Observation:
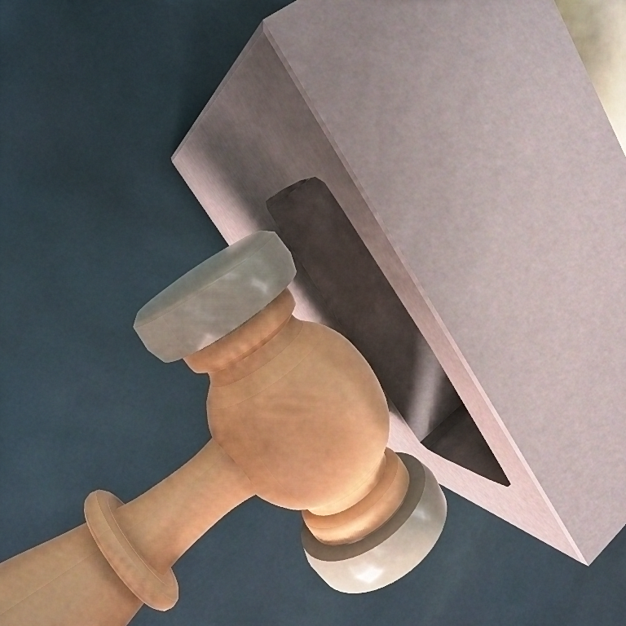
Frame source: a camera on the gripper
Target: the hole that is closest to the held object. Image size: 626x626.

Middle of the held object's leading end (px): (362, 360)
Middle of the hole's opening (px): (381, 338)
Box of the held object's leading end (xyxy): [277, 229, 436, 475]
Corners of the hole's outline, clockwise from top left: (259, 200), (321, 169), (520, 495), (420, 447)
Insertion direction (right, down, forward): [0.76, -0.59, 0.27]
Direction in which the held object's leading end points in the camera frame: [0.77, -0.58, 0.27]
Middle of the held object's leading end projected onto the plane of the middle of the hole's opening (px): (378, 347)
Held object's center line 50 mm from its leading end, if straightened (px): (174, 516)
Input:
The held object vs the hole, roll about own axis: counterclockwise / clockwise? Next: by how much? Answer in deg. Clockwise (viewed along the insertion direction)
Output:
Clockwise, 1°
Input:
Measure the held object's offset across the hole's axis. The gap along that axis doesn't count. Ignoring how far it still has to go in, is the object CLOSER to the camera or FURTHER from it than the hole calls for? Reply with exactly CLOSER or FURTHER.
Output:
FURTHER
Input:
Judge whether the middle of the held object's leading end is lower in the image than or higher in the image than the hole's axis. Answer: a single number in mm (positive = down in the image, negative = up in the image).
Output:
1
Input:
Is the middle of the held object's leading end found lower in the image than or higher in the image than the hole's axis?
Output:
Lower
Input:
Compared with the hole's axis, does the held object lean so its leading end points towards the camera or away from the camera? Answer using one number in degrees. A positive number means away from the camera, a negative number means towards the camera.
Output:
0
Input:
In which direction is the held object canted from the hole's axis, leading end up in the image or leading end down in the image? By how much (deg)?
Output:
0°
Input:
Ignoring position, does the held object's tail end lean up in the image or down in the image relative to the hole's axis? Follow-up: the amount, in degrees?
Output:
0°
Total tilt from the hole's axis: 1°
